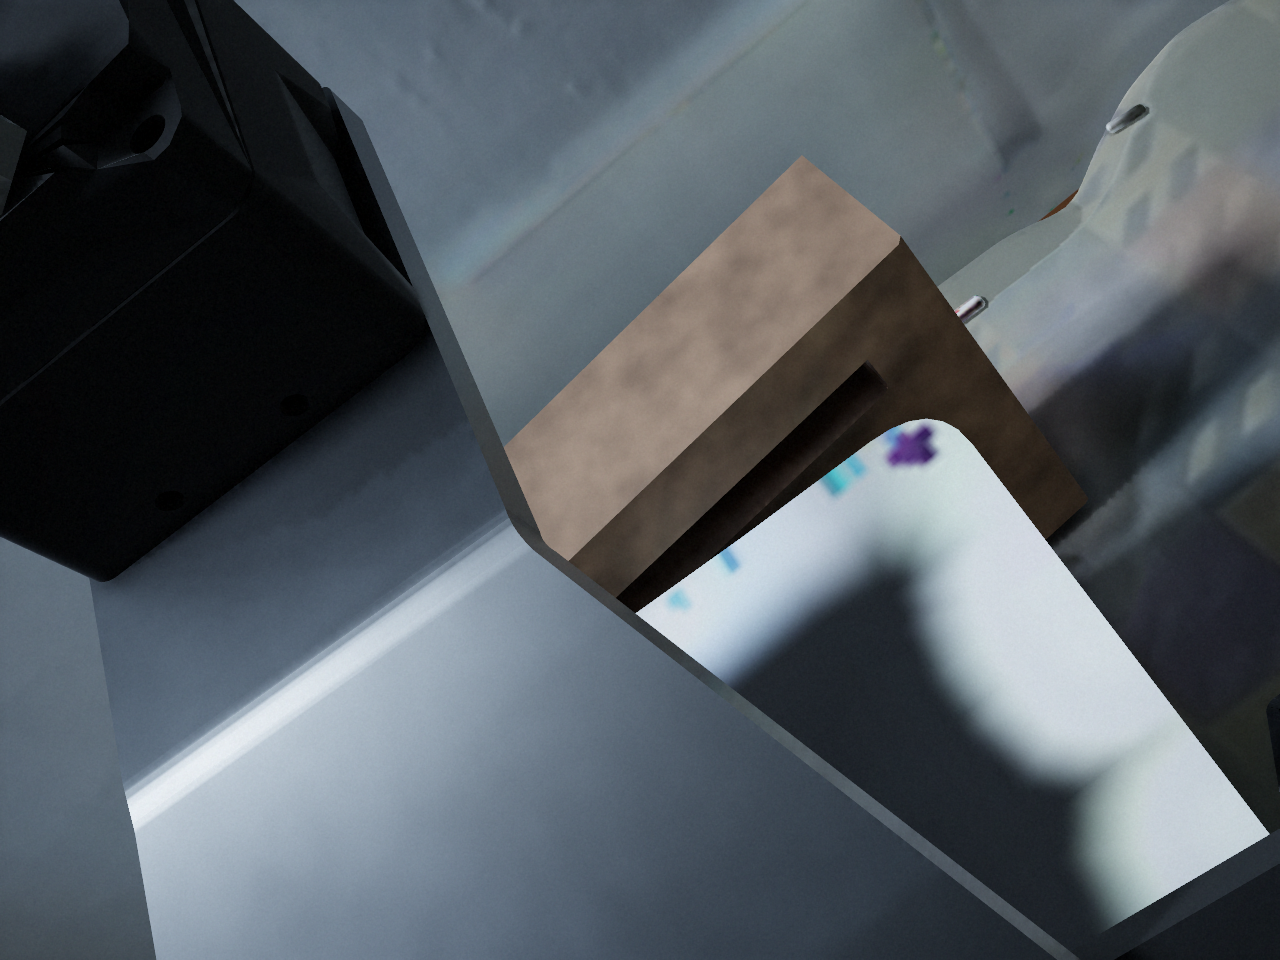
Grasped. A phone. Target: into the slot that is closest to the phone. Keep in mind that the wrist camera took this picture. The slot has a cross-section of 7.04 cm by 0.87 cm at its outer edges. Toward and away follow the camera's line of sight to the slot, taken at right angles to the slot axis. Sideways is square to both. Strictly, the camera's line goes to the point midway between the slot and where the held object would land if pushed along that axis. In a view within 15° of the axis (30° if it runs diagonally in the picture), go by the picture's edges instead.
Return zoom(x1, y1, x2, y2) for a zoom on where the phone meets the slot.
zoom(390, 270, 1080, 960)
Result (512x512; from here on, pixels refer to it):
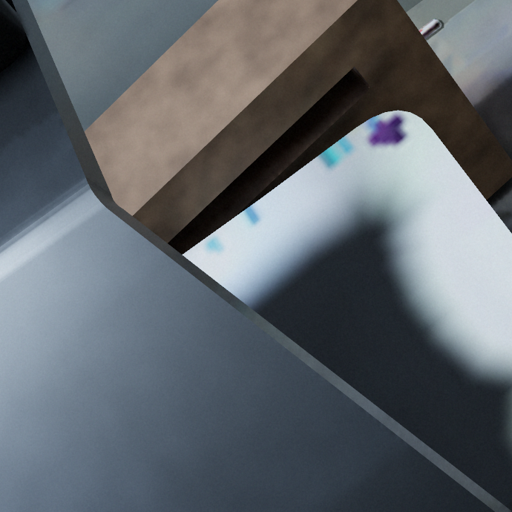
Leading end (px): (270, 203)
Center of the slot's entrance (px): (234, 198)
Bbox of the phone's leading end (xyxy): [147, 106, 398, 292]
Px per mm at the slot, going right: 4.9
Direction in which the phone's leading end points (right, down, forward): [-0.31, -0.66, 0.68]
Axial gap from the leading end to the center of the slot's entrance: 3.6 mm
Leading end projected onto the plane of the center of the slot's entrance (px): (261, 192)
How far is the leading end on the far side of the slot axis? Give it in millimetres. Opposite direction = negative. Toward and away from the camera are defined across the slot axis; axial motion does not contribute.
4.1
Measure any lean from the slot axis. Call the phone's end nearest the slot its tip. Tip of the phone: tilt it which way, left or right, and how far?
9° to the left
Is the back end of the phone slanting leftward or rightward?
It slants leftward.
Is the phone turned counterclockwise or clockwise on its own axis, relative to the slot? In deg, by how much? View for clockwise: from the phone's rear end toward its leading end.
Clockwise, 1 deg
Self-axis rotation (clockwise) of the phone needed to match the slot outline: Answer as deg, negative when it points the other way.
-1
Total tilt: 9 deg
